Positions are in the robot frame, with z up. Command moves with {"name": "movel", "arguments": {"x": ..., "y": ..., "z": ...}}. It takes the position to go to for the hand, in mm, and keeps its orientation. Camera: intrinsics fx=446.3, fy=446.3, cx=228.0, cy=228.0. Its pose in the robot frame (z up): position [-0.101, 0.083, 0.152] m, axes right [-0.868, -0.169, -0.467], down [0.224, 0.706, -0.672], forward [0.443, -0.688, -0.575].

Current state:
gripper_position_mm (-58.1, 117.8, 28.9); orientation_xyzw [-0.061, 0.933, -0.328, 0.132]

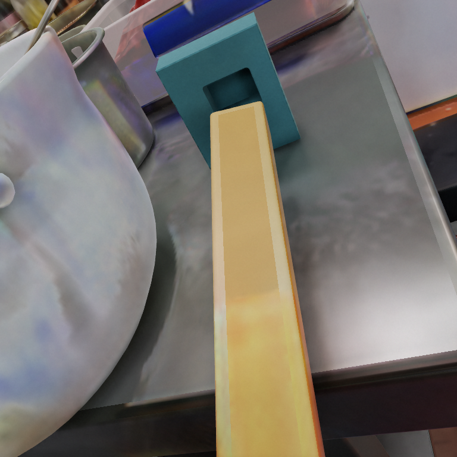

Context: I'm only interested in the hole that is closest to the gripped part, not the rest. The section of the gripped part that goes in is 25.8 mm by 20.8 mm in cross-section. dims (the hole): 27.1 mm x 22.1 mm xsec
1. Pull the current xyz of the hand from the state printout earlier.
(-58.1, 117.8, 28.9)
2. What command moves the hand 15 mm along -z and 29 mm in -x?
{"name": "movel", "arguments": {"x": -87.1, "y": 117.8, "z": 13.9}}
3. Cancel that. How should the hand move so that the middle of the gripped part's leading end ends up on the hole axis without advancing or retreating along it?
{"name": "movel", "arguments": {"x": -55.7, "y": 118.3, "z": 29.9}}
